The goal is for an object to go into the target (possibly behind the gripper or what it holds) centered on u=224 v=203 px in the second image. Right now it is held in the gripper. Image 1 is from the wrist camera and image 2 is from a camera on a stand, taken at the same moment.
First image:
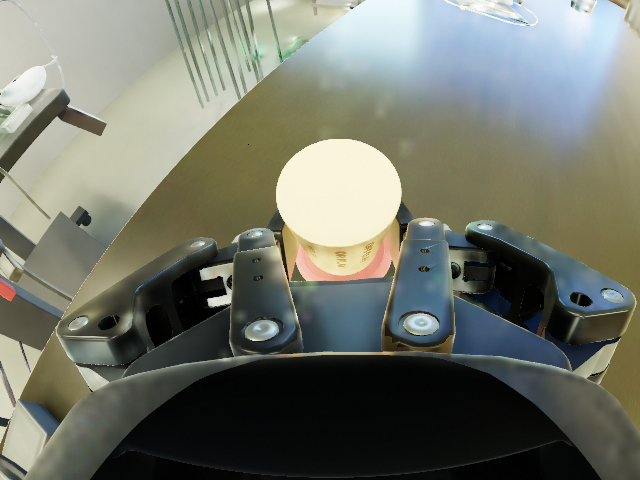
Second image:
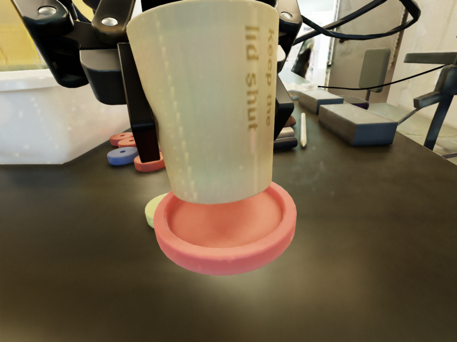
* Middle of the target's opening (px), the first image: (343, 243)
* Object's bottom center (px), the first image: (342, 240)
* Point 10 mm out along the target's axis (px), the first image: (342, 233)
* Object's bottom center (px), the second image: (222, 182)
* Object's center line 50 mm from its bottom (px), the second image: (205, 36)
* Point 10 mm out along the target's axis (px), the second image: (222, 181)
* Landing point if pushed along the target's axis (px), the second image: (223, 200)
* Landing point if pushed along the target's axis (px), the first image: (342, 247)

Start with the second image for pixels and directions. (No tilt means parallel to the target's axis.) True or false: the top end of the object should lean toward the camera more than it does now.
True

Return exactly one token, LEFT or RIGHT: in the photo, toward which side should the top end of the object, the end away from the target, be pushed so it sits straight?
RIGHT

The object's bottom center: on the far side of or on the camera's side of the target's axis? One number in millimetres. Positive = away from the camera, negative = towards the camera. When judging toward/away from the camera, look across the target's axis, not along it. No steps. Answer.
2.5

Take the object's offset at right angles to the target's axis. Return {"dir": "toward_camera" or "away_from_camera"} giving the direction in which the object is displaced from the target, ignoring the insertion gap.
{"dir": "away_from_camera"}
